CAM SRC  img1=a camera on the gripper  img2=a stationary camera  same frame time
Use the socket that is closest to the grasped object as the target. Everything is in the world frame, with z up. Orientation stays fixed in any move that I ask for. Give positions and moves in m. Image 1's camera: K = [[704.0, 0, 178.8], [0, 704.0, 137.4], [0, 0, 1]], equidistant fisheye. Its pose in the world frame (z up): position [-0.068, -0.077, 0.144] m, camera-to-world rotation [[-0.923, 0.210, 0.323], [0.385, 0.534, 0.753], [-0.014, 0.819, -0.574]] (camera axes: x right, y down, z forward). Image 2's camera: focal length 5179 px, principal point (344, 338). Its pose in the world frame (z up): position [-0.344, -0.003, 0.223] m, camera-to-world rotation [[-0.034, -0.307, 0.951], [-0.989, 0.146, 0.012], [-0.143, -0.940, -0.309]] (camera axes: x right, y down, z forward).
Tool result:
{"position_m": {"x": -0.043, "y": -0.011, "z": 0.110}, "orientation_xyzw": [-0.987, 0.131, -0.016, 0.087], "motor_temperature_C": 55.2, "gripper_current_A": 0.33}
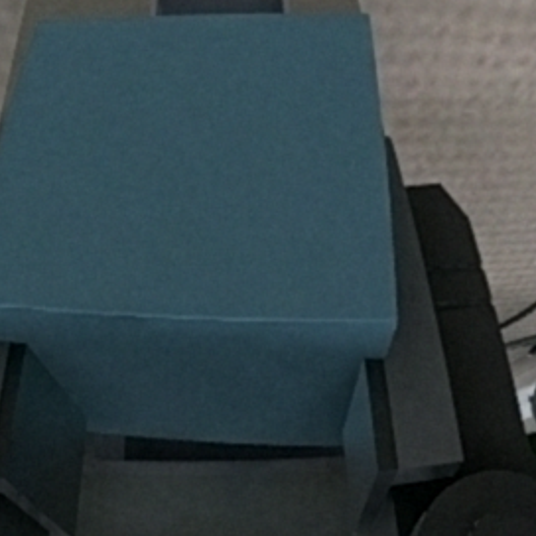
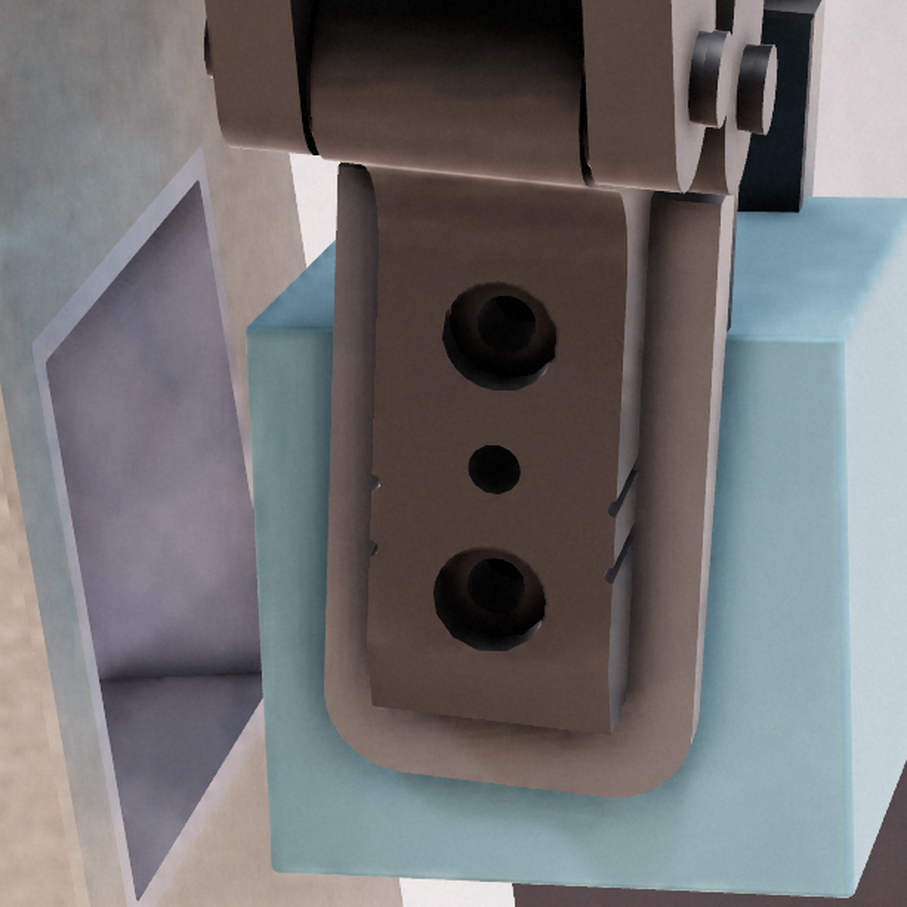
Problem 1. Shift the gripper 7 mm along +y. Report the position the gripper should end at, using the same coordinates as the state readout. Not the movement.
{"x": -0.043, "y": -0.004, "z": 0.110}
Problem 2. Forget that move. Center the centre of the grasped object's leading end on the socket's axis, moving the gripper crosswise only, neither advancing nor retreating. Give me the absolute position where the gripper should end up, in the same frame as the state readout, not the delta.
{"x": -0.043, "y": -0.011, "z": 0.110}
